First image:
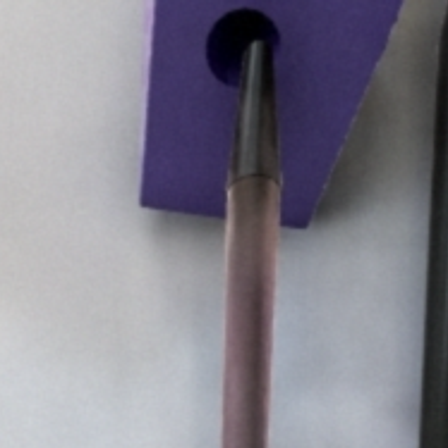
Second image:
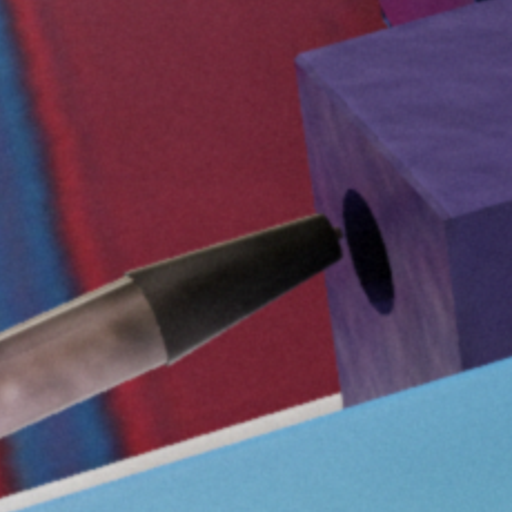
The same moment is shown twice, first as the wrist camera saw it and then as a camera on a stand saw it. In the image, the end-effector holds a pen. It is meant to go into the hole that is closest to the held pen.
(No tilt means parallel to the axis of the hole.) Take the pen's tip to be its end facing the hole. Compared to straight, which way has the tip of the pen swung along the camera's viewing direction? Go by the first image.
Toward the camera
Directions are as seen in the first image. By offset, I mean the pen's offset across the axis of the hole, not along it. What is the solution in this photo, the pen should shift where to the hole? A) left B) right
A
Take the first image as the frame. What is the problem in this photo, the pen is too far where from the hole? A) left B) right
B
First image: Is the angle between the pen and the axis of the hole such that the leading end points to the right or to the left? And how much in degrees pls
0 deg
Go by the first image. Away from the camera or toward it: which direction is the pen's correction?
Away from the camera.
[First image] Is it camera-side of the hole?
Yes.
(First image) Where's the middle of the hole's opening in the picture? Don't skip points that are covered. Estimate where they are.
(242, 50)
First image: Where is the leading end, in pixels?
(259, 44)
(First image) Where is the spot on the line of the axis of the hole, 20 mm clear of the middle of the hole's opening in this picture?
(237, 204)
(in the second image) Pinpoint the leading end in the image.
(342, 230)
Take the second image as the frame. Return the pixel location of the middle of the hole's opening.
(368, 252)
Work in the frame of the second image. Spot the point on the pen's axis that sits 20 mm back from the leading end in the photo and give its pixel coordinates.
(111, 335)
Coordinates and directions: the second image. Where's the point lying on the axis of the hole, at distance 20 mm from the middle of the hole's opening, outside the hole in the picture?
(130, 323)
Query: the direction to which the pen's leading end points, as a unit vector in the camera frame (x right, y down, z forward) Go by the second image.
[0.90, -0.41, 0.12]
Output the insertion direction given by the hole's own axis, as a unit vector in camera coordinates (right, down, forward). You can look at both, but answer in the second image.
[0.94, -0.28, 0.16]
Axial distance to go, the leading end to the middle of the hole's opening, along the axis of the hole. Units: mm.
2.4 mm
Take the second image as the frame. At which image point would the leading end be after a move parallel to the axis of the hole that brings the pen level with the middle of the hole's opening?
(370, 222)
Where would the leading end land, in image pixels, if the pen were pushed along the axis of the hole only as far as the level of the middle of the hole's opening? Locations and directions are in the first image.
(260, 25)
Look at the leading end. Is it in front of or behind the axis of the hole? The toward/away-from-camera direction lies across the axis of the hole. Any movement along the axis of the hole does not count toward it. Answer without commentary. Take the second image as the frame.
in front
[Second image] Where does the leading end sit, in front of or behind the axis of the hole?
in front
